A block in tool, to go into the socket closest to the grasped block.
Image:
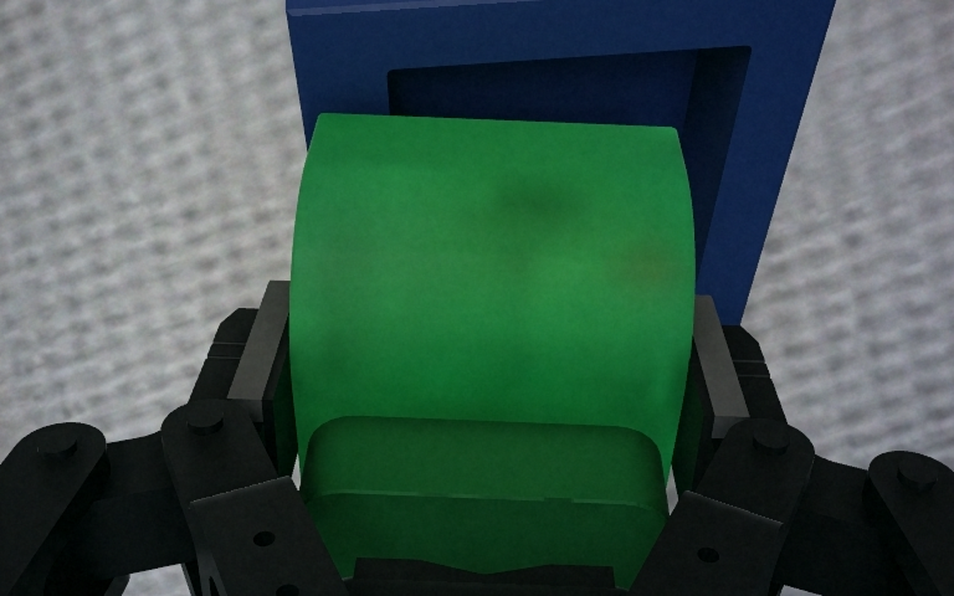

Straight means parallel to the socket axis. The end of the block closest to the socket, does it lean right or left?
It leans right.
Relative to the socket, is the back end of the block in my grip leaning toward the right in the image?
No
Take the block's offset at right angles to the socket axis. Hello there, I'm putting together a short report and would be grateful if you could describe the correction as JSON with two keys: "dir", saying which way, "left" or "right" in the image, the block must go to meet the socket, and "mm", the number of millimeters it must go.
{"dir": "right", "mm": 15.9}
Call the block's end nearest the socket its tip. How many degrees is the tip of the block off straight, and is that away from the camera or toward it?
13.2°, away from the camera
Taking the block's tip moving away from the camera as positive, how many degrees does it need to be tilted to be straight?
-13.2°
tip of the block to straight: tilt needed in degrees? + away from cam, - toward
-13.2°
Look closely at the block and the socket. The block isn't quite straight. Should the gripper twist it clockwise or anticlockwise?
anticlockwise
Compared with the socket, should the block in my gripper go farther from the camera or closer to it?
It should go closer to the camera.
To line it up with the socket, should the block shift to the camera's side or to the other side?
the camera's side
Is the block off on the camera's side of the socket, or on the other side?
the other side
